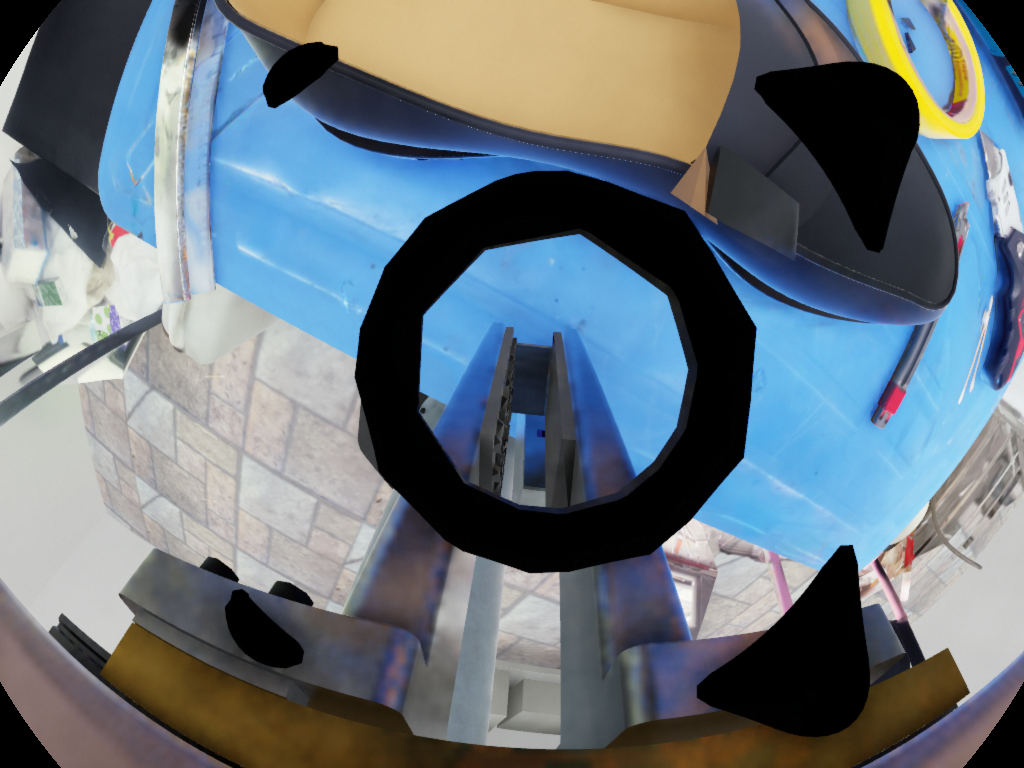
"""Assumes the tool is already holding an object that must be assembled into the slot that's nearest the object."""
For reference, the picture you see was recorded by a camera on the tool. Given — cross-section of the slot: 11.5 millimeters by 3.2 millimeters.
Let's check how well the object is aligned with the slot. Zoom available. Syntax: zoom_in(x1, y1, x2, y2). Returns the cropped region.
zoom_in(430, 340, 600, 510)
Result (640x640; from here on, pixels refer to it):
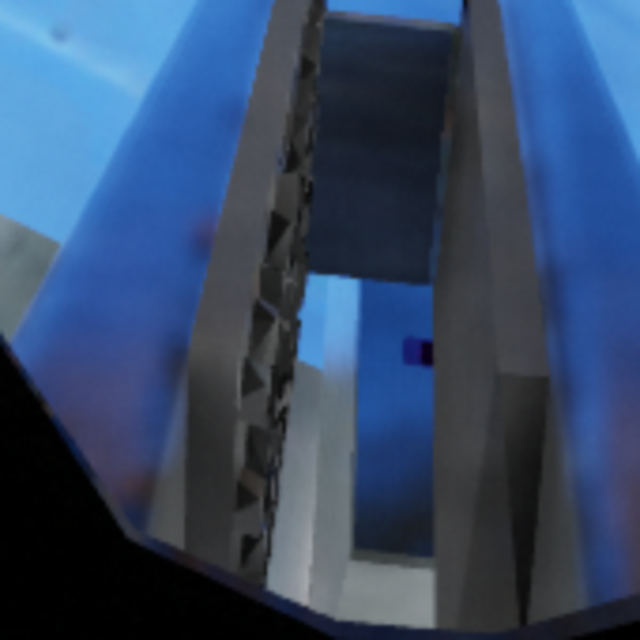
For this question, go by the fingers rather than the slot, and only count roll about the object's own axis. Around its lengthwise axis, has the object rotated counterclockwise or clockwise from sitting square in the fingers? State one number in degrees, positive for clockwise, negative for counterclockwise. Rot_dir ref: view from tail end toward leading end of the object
2
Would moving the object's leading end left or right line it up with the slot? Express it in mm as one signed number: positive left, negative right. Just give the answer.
-10
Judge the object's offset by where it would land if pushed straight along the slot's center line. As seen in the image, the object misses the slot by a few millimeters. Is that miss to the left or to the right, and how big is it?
To the left, 10 mm
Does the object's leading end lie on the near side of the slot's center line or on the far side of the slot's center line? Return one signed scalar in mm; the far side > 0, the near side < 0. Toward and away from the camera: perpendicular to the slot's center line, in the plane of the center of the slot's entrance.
-5
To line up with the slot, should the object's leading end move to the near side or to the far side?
far side
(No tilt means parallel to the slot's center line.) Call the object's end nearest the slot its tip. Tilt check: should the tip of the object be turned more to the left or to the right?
left
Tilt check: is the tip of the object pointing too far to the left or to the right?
right
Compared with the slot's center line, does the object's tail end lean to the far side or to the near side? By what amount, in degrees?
near side, 1°
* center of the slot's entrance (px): (493, 361)
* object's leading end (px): (366, 280)
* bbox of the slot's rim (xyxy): [419, 341, 565, 381]
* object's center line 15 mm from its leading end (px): (385, 87)
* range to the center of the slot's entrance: 11.7 cm
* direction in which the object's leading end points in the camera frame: [-0.07, 0.89, 0.46]
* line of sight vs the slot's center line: 58°
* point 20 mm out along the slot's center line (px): (550, 126)
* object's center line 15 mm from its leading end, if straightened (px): (402, 89)
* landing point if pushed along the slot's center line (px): (349, 366)
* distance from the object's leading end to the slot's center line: 11 mm
